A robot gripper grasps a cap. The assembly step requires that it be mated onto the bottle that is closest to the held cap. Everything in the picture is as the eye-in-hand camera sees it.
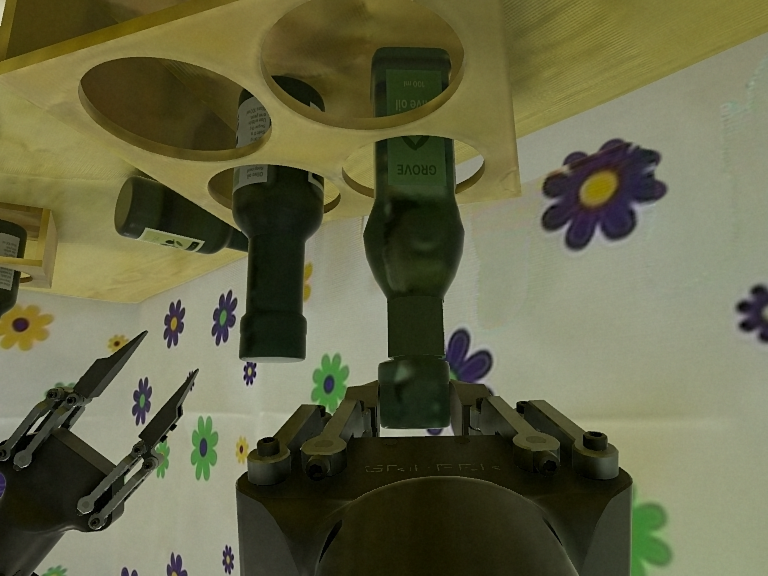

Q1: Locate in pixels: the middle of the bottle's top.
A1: (417, 357)
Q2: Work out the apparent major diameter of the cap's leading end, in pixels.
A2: 70 px
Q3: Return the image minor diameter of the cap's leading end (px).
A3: 6 px
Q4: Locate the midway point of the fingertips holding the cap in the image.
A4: (412, 385)
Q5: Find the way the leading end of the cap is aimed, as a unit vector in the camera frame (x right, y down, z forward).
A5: [-0.02, -0.97, 0.23]
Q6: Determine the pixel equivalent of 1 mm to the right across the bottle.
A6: 2.3
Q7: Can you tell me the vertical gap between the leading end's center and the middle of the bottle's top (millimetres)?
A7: 1.2 mm
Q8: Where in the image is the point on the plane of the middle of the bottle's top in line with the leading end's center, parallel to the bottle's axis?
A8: (413, 358)
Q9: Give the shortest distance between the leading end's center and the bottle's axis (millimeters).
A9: 2.7 mm
